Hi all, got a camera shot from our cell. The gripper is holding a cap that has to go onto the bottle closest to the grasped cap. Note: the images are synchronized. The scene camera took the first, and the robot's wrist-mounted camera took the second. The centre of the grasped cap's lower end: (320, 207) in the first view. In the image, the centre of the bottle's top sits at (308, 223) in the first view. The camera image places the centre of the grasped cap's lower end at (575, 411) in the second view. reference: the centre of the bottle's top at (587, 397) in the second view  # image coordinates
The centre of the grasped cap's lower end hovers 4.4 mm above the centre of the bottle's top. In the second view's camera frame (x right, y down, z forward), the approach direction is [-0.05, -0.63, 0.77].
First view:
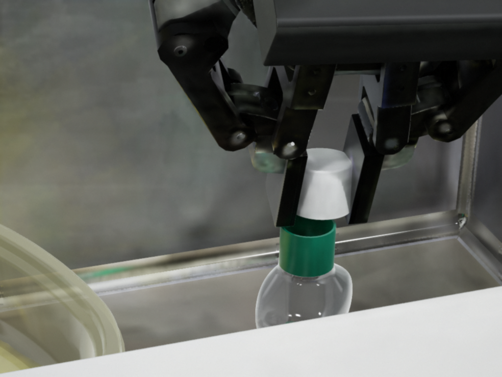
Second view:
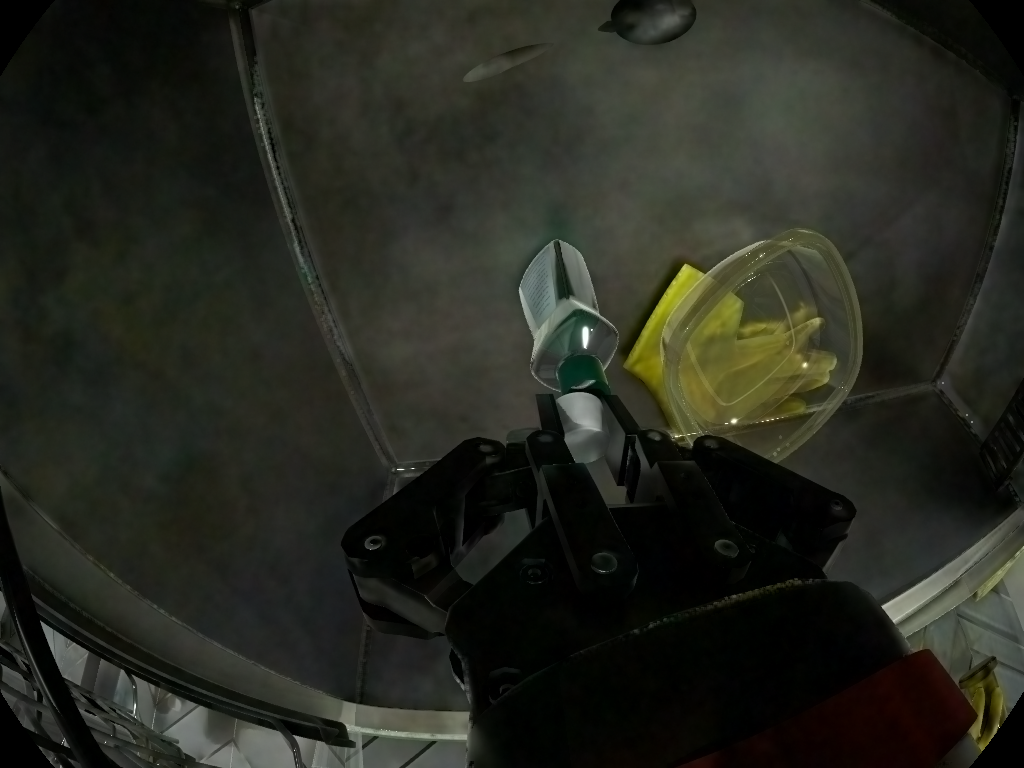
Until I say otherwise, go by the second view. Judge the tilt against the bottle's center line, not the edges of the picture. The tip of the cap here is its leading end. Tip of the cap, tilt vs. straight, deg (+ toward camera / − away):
4°
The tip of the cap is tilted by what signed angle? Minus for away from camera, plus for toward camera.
+4°
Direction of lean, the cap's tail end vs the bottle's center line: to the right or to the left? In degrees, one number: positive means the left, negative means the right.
+2
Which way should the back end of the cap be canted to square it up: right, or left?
It should be canted right.
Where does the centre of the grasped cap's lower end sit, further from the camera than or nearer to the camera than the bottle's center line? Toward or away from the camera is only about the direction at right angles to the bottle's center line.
Further
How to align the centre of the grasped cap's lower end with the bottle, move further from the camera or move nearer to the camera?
Nearer
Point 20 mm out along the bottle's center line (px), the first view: (310, 174)
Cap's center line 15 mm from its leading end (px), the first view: (321, 168)
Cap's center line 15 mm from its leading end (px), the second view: (580, 440)
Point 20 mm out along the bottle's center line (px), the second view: (596, 432)
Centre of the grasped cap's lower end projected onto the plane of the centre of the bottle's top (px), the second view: (573, 404)
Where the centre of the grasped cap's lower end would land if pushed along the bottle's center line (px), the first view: (319, 217)
